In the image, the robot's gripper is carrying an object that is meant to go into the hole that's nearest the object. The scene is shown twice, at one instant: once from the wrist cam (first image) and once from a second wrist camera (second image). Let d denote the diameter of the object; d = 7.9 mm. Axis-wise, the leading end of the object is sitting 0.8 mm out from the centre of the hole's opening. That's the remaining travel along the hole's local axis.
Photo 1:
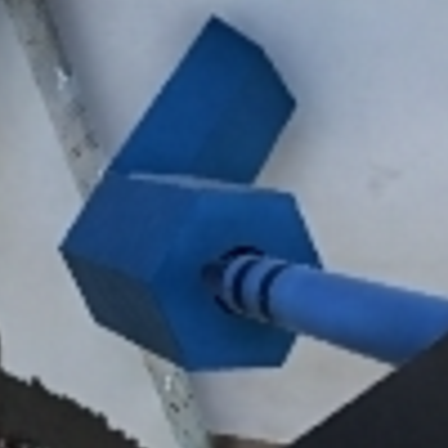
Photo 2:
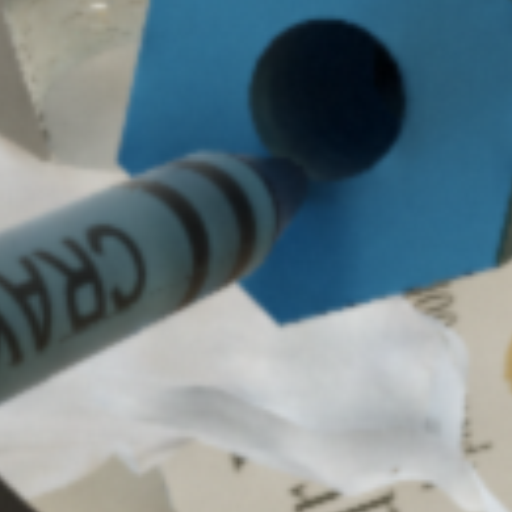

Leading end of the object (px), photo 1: (210, 273)
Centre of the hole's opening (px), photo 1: (243, 281)
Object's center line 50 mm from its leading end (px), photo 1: (413, 330)
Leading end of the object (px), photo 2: (284, 184)
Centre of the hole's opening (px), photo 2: (326, 99)
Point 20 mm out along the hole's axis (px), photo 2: (223, 131)
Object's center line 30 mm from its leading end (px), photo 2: (92, 273)
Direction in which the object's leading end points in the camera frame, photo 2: [0.34, -0.16, 0.93]
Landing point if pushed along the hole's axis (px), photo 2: (288, 183)
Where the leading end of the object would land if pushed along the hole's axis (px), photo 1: (208, 272)
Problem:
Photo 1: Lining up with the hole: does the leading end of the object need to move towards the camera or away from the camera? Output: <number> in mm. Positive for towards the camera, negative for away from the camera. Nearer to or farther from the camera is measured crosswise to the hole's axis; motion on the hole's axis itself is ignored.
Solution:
-5.8
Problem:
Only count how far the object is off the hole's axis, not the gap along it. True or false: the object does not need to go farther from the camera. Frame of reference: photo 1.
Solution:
False
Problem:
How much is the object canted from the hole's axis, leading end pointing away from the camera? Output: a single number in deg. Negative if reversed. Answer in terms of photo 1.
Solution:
3.5
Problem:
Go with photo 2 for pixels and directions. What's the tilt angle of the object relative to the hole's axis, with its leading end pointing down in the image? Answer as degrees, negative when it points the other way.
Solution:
-1.7
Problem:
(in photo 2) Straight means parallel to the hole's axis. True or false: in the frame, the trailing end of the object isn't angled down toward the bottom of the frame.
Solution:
False
